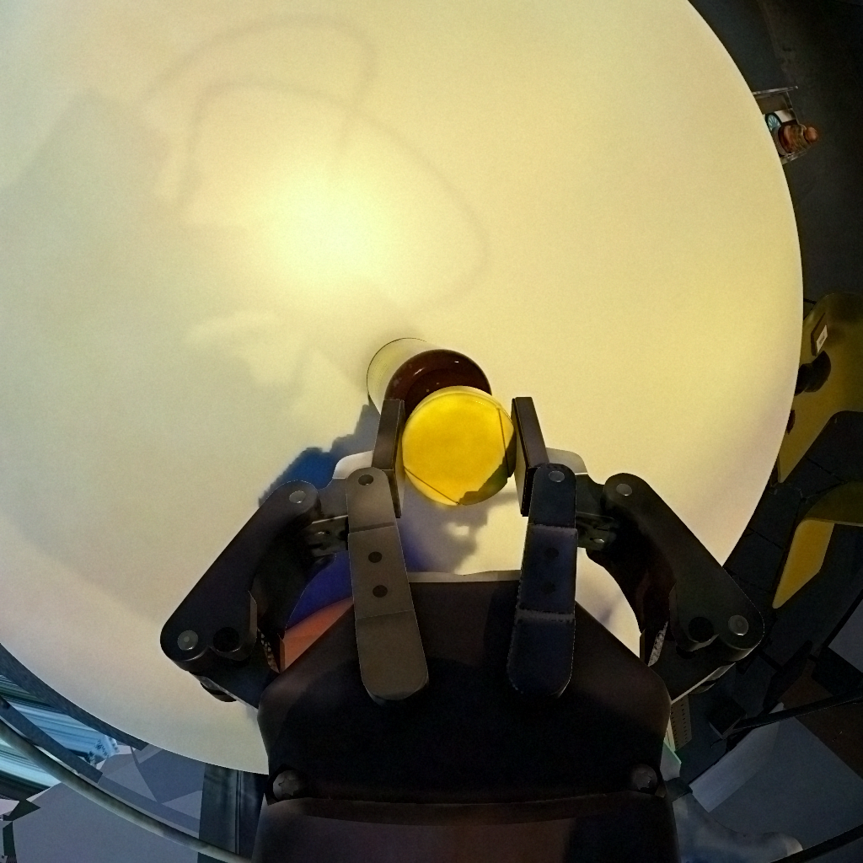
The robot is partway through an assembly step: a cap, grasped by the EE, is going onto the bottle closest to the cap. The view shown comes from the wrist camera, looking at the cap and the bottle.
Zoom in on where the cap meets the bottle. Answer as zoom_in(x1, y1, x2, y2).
zoom_in(360, 320, 570, 530)
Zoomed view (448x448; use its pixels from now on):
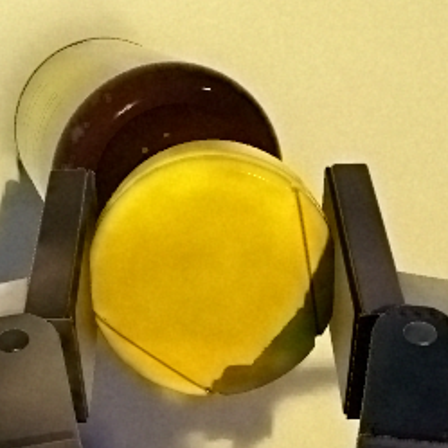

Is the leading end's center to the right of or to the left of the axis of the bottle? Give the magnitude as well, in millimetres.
left, 2.1 mm

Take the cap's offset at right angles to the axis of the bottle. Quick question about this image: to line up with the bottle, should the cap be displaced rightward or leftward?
It should be displaced rightward.

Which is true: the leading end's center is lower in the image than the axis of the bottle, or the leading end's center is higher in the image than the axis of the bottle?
lower

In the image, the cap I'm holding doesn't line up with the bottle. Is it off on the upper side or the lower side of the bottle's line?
lower

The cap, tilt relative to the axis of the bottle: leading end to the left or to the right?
right

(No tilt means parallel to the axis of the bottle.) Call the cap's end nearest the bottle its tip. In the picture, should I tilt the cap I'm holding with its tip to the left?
Yes

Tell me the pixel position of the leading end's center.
(212, 253)

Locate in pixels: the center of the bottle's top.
(206, 212)

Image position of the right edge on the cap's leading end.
(327, 256)

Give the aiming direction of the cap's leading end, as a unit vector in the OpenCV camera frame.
[0.06, -0.28, 0.96]

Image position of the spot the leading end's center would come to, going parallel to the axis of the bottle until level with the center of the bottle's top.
(195, 237)

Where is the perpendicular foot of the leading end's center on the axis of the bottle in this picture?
(225, 228)

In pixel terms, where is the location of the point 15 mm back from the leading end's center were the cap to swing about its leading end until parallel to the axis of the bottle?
(241, 281)
